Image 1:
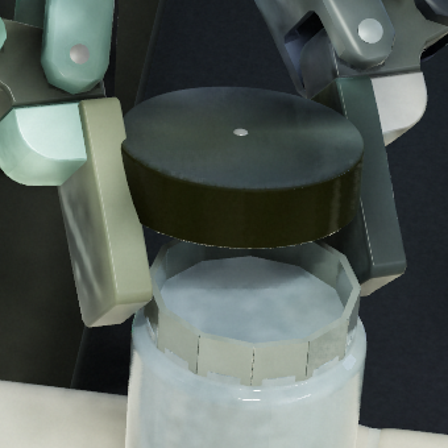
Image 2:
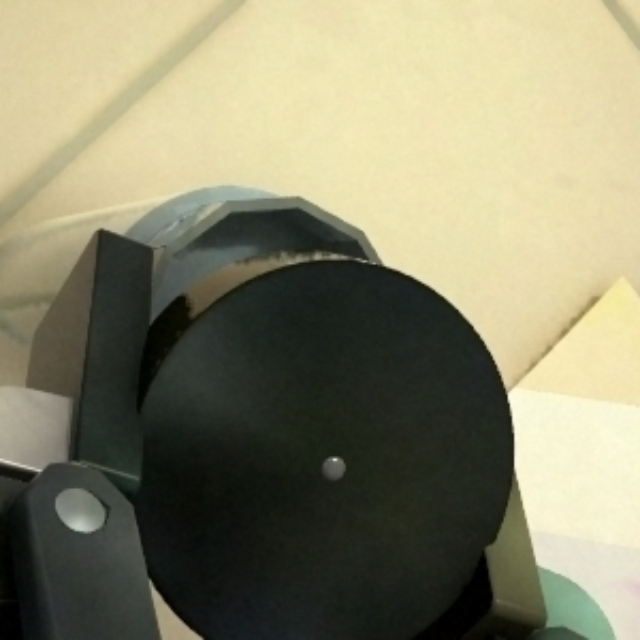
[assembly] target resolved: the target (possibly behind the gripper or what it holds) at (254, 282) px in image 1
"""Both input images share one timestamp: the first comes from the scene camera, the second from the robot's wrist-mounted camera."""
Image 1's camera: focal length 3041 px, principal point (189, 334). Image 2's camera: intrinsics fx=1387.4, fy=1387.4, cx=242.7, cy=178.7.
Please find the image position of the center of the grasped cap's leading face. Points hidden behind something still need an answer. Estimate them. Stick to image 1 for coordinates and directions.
(236, 196)
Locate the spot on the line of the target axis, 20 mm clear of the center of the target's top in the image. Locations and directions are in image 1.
(262, 190)
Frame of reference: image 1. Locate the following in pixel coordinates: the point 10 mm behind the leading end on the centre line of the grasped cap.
(239, 144)
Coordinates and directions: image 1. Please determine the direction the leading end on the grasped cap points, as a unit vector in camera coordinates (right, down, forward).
[-0.05, 0.89, 0.46]
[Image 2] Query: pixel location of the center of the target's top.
(276, 348)
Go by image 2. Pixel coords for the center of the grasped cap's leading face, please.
(292, 442)
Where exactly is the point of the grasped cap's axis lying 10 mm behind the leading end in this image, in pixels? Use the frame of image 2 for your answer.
(324, 463)
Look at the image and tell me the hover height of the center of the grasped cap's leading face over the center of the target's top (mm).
11.5 mm
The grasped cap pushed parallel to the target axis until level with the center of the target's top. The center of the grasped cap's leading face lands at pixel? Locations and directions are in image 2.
(250, 434)
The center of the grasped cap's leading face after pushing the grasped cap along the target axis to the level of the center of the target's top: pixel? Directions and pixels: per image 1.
(232, 248)
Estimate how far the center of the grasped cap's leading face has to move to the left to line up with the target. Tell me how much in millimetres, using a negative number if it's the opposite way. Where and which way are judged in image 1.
-4.4
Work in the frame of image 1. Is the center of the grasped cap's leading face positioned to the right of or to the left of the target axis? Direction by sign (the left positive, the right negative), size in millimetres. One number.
+4.4
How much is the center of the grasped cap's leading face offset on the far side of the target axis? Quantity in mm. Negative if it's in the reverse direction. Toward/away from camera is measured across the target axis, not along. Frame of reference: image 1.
+10.0
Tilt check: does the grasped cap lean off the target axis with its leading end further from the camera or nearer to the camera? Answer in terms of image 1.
nearer
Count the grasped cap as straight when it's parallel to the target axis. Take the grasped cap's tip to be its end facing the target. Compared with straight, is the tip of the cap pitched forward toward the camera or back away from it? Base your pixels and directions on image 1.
The tip is pitched forward toward the camera.
